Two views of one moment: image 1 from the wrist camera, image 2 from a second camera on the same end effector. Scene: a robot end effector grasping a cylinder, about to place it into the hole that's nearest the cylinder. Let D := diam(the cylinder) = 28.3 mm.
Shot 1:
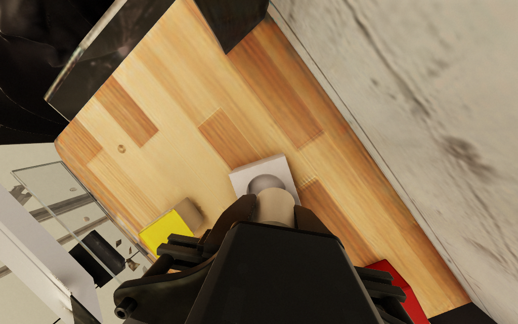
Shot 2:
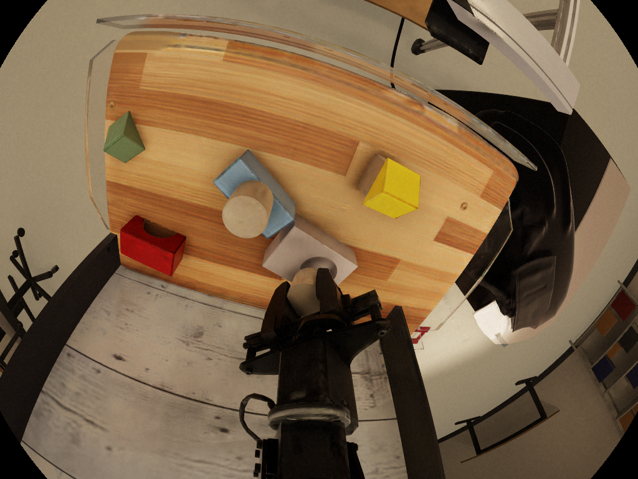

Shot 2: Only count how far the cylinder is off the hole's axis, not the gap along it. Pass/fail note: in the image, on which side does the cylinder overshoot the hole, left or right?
Left
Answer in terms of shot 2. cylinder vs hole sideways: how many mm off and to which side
6.9 mm, left
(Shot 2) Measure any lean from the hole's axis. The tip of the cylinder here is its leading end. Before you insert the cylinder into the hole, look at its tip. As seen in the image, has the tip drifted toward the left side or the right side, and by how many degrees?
The right side, 6.5 degrees
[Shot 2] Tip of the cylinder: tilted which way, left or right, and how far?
6.5° to the right
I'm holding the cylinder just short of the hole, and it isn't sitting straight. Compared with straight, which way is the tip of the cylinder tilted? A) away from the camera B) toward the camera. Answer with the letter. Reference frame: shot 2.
A
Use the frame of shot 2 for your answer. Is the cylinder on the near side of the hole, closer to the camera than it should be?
No
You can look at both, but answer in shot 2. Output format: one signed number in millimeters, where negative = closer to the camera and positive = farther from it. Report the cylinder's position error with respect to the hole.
1.7
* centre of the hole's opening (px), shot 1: (266, 193)
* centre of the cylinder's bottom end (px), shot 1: (274, 202)
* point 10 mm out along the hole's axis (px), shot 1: (265, 198)
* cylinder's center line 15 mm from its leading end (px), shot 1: (273, 218)
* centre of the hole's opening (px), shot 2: (318, 272)
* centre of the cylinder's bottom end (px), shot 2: (310, 283)
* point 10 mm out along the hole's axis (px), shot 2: (318, 279)
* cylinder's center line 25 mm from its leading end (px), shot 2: (306, 298)
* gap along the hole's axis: 12.0 mm
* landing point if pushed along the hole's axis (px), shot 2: (310, 273)
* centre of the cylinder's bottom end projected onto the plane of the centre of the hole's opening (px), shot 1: (274, 196)
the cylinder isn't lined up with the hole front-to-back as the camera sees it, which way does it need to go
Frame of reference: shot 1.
forward, toward the camera
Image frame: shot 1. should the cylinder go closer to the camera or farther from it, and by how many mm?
closer to the camera, 1.9 mm
